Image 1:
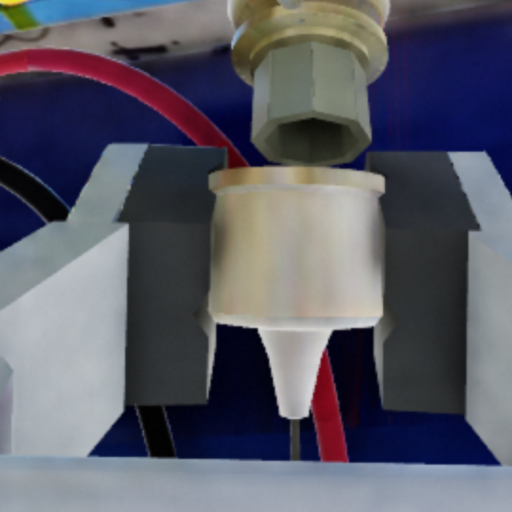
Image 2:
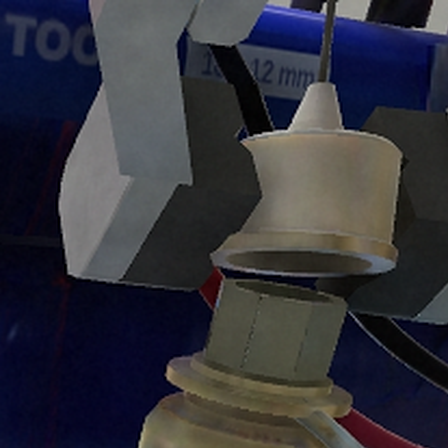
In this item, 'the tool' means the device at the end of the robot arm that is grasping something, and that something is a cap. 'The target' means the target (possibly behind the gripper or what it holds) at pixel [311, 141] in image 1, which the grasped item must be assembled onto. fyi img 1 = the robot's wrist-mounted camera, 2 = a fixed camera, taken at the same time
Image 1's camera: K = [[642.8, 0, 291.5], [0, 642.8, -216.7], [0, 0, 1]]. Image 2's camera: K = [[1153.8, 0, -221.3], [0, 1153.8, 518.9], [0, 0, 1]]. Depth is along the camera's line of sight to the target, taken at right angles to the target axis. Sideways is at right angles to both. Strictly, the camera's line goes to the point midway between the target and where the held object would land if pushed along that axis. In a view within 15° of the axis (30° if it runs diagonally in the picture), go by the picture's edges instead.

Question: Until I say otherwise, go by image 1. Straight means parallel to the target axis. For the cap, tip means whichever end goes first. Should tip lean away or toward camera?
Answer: away
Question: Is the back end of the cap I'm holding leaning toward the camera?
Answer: No.
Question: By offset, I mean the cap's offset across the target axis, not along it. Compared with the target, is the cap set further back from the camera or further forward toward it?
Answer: Further back
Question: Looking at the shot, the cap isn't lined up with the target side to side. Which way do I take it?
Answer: Right
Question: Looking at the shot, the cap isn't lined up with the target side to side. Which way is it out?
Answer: Left
